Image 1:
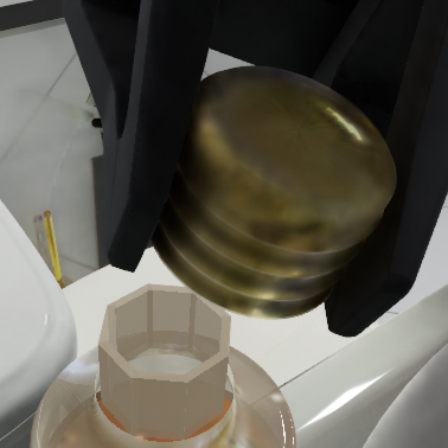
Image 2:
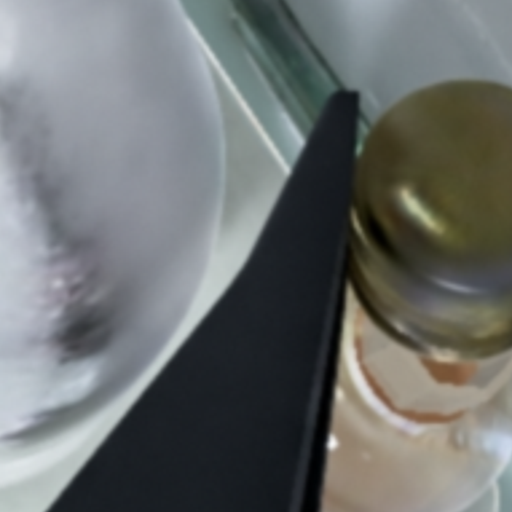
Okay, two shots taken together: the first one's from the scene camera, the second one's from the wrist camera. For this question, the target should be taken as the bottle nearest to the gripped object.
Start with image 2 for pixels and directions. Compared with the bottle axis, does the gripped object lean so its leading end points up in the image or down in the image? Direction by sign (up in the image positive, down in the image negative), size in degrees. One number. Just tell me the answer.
-6
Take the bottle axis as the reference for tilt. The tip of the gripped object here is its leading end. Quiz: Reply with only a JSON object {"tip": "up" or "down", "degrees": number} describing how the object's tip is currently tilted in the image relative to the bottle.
{"tip": "down", "degrees": 6}
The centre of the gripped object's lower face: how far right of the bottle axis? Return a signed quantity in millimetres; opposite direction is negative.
-9.9
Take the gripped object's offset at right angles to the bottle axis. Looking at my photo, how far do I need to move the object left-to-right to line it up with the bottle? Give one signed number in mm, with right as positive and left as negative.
+9.9 mm
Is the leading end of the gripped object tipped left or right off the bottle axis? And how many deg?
15° right
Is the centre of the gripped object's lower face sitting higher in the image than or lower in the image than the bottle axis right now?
Higher
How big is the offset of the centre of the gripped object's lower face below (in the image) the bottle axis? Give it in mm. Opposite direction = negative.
-3.0
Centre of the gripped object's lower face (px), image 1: [245, 236]
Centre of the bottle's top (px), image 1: [166, 329]
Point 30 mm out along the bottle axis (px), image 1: [171, 165]
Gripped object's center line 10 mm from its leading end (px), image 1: [274, 181]
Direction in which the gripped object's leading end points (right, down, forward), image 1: [-0.31, 0.64, 0.71]
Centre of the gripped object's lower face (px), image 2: [453, 245]
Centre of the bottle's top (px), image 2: [461, 317]
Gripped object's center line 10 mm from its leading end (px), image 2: [464, 209]
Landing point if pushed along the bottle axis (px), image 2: [393, 288]
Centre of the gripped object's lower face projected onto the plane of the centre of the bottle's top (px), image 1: [231, 348]
